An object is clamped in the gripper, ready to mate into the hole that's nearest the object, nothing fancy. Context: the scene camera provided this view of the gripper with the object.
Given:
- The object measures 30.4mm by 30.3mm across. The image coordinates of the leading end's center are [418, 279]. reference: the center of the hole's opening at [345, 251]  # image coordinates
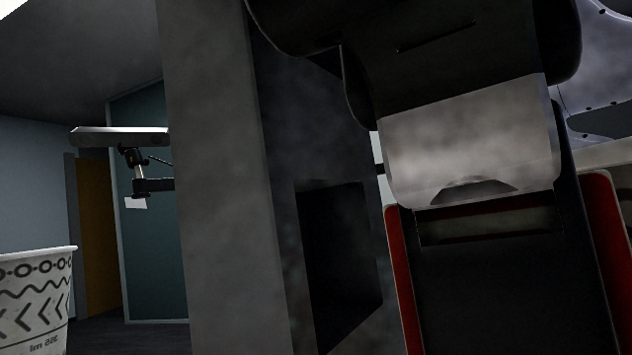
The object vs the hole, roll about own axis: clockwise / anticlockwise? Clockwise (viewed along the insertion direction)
Clockwise
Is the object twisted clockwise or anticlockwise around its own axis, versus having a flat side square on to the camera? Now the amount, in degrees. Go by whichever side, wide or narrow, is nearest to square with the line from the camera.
Anticlockwise, 10°
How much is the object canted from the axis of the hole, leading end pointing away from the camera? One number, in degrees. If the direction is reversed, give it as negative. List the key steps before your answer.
Leading end at [418, 279]
30 mm back along its center line: [609, 270]
If it were straight, that would be at [611, 273]
The difference has a component of 0.7 px further from the camera
At about 1.26 px/mm, that's 0.7 / 1.26 = 0.6 mm
Its tail end leans asin(0.6 / 30) = 1° that way, so its leading end points nearer to the camera
Answer: -1
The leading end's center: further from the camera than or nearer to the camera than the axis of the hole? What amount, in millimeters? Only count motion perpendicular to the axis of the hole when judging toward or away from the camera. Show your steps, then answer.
Leading end at [418, 279], hole at [345, 251]
Gap along the axis ≈ 13.8 mm
Pushed straight in, it lands at [356, 281]
Its miss has a component of 8.5 px further from the camera
Scale that way ≈ 2.05 px/mm
Offset = 8.5 / 2.05 = 4.1 mm
Answer: Further, 4.1 mm
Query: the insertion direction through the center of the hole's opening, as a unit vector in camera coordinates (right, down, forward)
[-0.84, 0.19, 0.51]
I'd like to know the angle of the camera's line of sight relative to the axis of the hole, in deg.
63°
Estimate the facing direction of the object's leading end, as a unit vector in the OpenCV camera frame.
[-0.85, 0.20, 0.49]
